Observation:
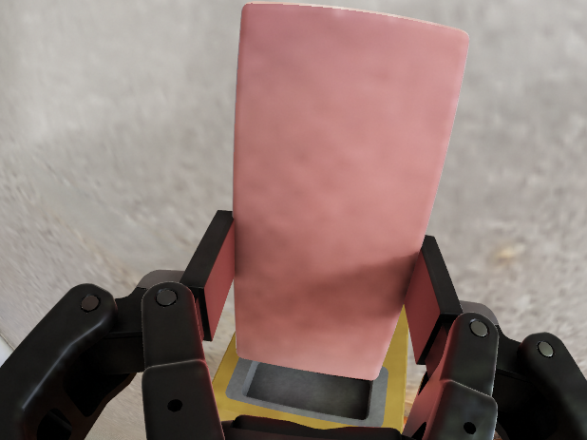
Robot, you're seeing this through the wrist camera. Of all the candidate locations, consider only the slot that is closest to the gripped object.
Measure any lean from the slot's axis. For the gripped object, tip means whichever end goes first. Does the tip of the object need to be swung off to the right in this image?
Yes.

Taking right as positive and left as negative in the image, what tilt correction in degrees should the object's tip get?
4°

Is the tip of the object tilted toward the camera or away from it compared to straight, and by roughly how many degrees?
Toward the camera, 7°

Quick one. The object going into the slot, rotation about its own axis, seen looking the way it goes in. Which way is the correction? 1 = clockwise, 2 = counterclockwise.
1

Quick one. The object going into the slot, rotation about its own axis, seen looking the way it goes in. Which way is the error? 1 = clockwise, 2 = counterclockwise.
2
